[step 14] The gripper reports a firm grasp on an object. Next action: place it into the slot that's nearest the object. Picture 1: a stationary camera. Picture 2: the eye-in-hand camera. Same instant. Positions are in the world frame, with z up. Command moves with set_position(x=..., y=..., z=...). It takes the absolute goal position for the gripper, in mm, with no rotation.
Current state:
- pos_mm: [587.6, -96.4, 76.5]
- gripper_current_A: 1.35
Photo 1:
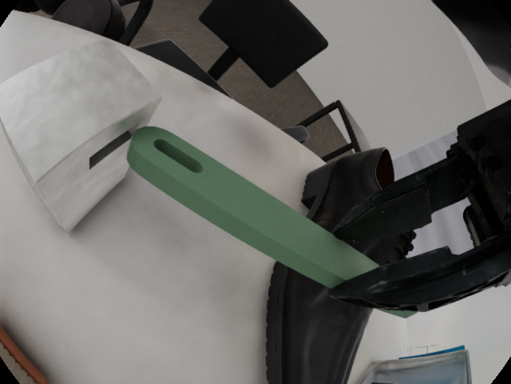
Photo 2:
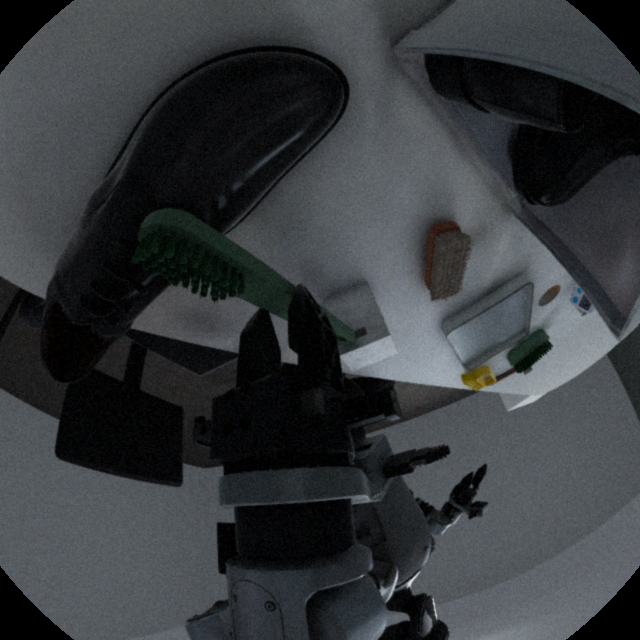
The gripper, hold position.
set_position(x=587.6, y=-96.4, z=76.5)
